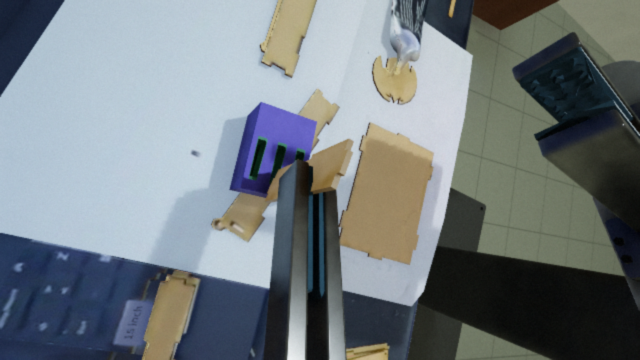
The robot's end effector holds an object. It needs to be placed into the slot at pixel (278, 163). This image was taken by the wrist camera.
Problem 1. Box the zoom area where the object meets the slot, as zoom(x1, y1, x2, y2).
zoom(220, 130, 350, 260)
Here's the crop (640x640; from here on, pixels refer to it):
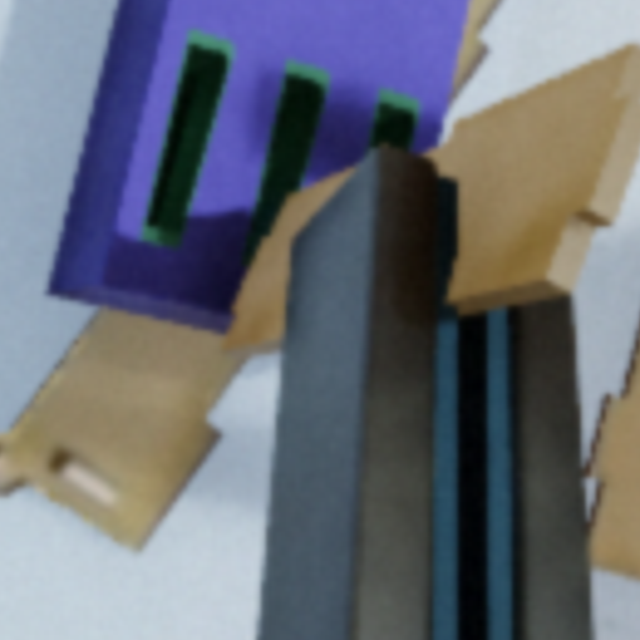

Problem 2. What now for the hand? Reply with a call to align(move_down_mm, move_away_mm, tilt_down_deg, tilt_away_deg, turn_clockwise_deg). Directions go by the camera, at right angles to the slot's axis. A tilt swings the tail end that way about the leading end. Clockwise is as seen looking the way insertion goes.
align(-12.6, 8.2, 3, -3, 0)

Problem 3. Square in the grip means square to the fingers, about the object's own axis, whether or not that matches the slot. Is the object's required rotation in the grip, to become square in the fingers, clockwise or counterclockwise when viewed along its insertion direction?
Counterclockwise

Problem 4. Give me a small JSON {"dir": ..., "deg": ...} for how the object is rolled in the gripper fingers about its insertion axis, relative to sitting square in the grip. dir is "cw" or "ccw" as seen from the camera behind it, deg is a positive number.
{"dir": "cw", "deg": 13}

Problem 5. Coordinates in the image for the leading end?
x=255, y=279

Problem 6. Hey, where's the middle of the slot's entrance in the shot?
x=287, y=167

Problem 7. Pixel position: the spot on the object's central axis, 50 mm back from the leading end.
x=432, y=221

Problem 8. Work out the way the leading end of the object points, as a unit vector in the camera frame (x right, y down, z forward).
[-0.46, 0.13, 0.88]

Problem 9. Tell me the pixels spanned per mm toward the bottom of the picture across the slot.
8.0

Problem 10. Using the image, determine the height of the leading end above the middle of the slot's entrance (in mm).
2.7 mm

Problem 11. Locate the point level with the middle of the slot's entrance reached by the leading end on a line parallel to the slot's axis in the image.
x=249, y=280

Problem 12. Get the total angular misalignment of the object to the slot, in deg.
5 deg
